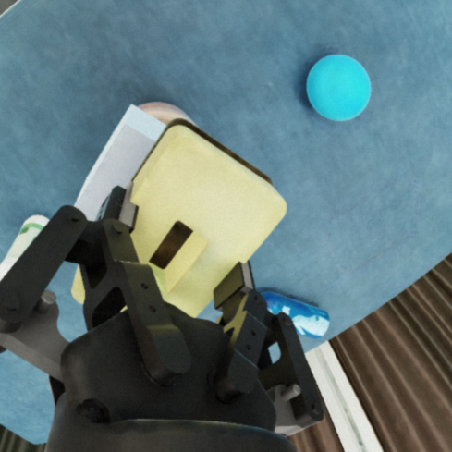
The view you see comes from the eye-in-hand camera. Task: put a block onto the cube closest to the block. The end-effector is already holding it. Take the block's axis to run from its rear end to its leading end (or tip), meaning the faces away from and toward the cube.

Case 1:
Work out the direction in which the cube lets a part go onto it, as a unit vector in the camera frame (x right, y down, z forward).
[-0.03, -0.33, 0.94]
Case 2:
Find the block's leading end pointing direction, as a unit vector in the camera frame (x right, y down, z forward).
[-0.03, -0.33, 0.94]
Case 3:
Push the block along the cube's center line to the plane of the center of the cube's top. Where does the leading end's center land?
(169, 211)
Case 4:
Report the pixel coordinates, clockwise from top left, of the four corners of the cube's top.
(124, 122), (226, 183), (163, 267), (68, 217)
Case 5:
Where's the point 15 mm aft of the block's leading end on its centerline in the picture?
(173, 238)
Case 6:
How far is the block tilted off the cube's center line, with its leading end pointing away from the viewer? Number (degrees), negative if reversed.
0
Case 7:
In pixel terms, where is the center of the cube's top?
(145, 201)
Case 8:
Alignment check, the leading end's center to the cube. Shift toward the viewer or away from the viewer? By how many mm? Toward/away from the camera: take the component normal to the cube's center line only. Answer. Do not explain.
7.7 mm toward
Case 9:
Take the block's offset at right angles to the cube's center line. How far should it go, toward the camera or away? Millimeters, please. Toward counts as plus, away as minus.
+7.7 mm
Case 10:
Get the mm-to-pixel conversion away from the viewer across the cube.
1.5
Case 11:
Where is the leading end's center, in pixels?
(171, 225)
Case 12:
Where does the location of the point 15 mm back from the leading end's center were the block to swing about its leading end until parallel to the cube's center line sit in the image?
(173, 238)
